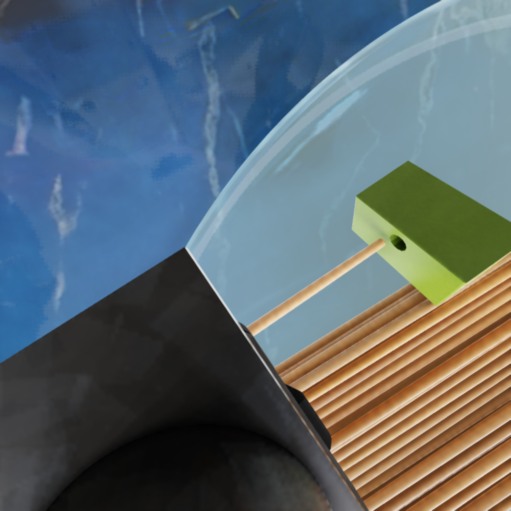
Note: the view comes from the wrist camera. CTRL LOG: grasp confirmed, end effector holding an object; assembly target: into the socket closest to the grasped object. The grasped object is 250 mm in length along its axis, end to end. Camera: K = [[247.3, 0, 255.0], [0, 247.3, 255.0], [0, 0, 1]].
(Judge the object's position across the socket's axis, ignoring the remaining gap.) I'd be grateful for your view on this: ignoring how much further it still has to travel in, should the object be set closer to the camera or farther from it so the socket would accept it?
closer

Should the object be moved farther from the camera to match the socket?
No

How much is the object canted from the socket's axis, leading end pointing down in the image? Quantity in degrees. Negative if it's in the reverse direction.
0.4

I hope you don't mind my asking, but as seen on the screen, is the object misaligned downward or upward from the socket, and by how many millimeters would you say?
Upward, 5.3 mm

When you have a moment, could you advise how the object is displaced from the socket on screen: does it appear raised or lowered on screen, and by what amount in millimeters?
Raised, 5.3 mm

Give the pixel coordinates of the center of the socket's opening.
[397, 242]

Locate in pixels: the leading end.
[383, 241]

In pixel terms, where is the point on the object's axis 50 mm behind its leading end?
[313, 288]

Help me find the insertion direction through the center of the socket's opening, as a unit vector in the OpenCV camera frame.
[0.83, -0.56, 0.05]

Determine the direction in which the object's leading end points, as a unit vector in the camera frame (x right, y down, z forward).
[0.83, -0.55, 0.05]

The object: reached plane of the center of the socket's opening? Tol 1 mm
no

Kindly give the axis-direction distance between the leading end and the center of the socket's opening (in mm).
3.5 mm

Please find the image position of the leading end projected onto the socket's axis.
[392, 246]

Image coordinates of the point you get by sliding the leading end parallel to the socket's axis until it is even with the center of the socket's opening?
[387, 238]
